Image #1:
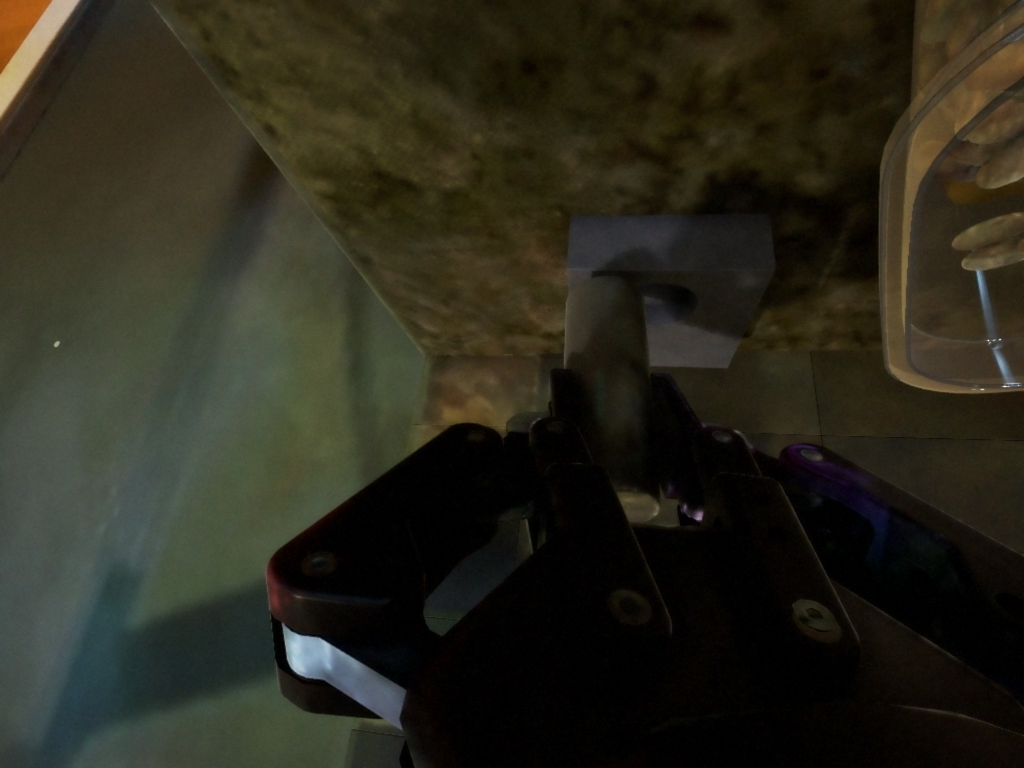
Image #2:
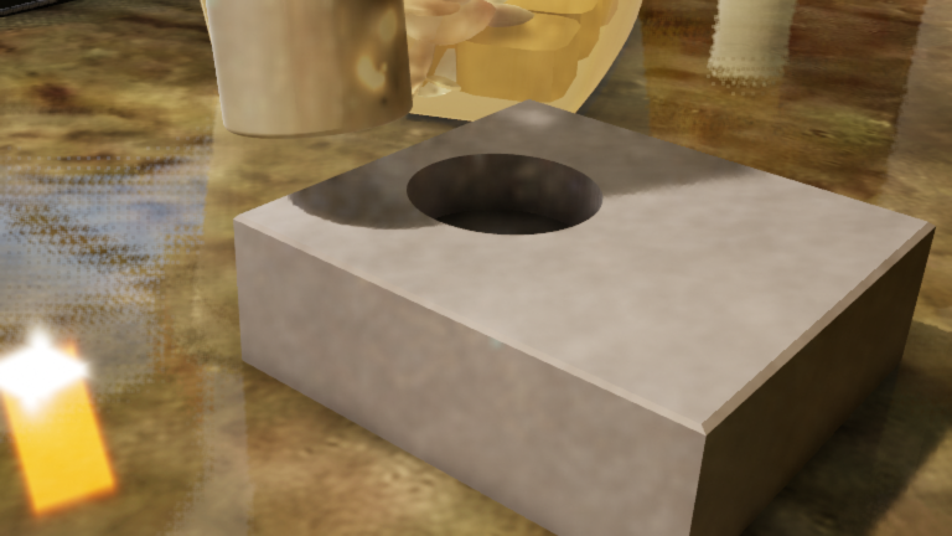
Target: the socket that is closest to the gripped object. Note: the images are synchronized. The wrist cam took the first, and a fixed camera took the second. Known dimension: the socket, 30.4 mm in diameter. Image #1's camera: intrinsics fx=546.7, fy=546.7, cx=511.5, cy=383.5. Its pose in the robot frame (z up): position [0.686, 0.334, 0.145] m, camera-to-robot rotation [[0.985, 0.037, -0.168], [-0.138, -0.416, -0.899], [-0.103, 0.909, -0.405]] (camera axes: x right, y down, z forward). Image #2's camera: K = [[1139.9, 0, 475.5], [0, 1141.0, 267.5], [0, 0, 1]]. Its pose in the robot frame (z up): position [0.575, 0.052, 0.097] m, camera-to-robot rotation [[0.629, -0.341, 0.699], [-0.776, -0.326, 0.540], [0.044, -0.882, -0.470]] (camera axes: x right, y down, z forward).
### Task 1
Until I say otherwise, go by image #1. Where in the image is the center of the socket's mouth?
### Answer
[657, 305]

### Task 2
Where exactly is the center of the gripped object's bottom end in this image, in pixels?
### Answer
[605, 303]

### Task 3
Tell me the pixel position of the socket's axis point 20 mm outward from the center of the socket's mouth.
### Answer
[657, 350]

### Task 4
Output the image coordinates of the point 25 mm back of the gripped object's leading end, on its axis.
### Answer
[606, 358]

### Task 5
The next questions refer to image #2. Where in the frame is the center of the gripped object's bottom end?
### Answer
[319, 118]

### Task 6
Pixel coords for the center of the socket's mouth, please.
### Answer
[504, 191]

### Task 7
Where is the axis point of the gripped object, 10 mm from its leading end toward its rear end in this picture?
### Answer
[311, 49]

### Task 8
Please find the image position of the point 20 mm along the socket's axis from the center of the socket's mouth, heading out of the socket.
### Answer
[512, 66]

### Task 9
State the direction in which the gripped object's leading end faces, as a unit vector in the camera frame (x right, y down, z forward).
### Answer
[0.07, 0.94, 0.33]

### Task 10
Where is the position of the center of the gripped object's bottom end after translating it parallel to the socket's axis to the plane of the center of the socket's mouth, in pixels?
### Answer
[321, 192]

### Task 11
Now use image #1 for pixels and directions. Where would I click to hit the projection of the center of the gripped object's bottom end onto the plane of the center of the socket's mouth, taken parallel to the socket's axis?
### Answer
[606, 275]

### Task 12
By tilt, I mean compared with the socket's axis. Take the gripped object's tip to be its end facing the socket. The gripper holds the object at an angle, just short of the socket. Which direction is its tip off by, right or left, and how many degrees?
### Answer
Left, 3.2 degrees

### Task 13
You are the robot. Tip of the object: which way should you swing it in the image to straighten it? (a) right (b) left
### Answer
a

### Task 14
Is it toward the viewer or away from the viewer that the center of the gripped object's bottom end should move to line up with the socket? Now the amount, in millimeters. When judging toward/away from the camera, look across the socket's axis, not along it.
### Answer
20.6 mm away

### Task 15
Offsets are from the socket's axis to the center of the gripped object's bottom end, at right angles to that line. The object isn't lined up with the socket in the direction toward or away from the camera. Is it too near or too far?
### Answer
Too near

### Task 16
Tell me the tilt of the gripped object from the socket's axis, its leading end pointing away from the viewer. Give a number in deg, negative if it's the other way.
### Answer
10.5

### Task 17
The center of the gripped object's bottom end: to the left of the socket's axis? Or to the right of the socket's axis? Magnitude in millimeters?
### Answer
19.1 mm left

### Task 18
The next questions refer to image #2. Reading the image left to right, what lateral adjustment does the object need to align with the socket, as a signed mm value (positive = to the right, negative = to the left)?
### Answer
+28.0 mm

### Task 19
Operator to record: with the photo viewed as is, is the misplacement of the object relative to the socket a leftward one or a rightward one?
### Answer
Leftward
